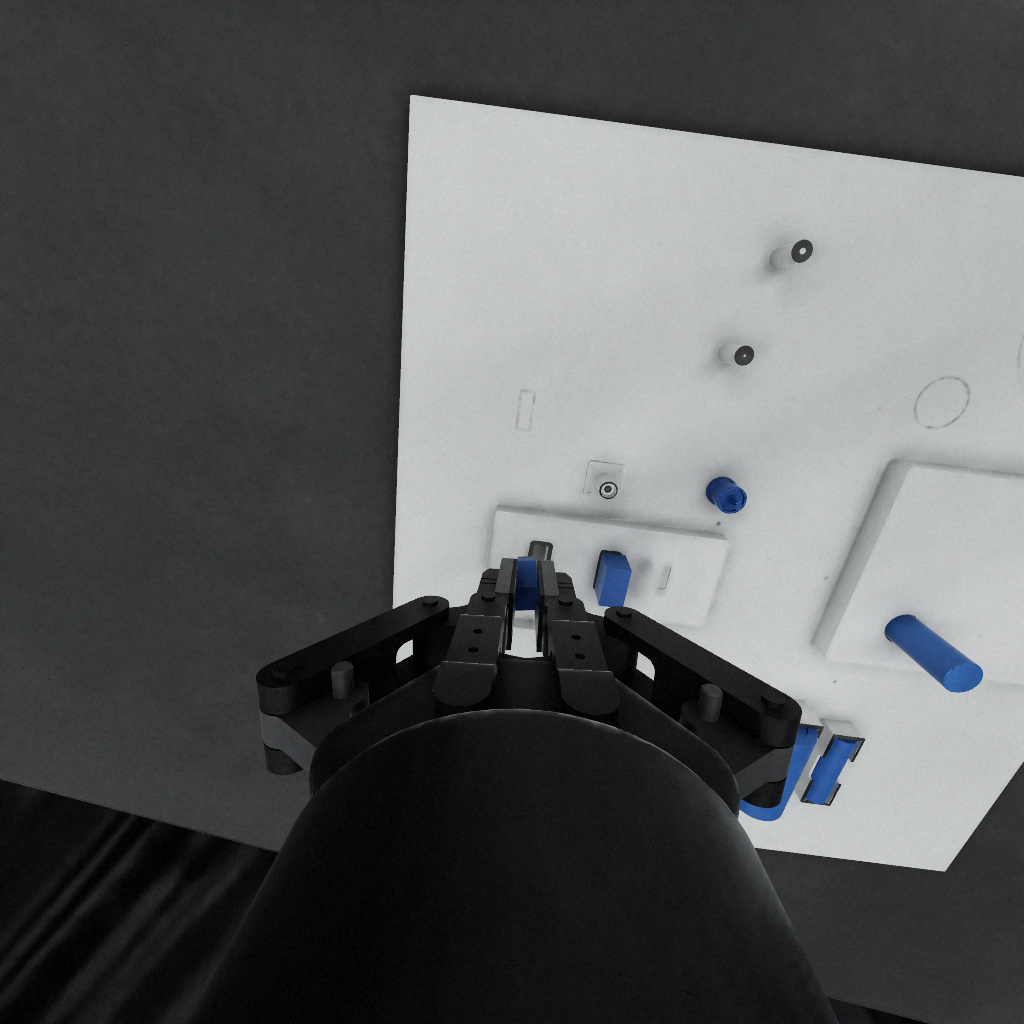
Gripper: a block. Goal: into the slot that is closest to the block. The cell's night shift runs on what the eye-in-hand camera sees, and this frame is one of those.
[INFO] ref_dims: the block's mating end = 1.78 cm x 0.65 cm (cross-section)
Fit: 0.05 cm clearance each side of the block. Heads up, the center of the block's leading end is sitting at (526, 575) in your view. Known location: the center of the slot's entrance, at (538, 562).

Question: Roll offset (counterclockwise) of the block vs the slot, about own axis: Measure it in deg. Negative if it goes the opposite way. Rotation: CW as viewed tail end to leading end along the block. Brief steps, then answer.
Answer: Across its leading end, its midline runs from (518, 575) to (533, 574)
Matched to the slot, that would run from (519, 574) to (533, 576)
So it's rolled about 11° counterclockwise
=> 11
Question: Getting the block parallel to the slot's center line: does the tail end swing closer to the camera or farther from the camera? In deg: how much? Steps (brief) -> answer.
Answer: Leading end at (526, 575)
20 mm back along its center line: (525, 592)
If it were straight, that would be at (525, 599)
The difference has a component of 6.4 px closer to the camera
At about 2.13 px/mm, that's 6.4 / 2.13 = 3.0 mm
Its tail end leans asin(3.0 / 20) = 9° that way, so its leading end points farther from the camera
=> Farther, 9 deg
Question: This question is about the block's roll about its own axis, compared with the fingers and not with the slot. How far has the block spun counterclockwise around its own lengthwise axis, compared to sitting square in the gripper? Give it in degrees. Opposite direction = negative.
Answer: 6
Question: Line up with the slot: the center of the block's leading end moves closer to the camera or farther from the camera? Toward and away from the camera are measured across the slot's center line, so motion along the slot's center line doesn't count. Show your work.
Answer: Leading end at (526, 575), slot at (538, 562)
Gap along the axis ≈ 27.4 mm
Pushed straight in, it lands at (526, 548)
Its miss has a component of 13.9 px closer to the camera
Scale that way ≈ 1.78 px/mm
Offset = 13.9 / 1.78 = 7.8 mm
=> Farther
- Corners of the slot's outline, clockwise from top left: (533, 544), (548, 546), (543, 580), (528, 578)
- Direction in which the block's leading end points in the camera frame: [0.03, -0.22, 0.98]
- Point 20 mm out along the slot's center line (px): (539, 582)
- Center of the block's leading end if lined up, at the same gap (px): (539, 590)
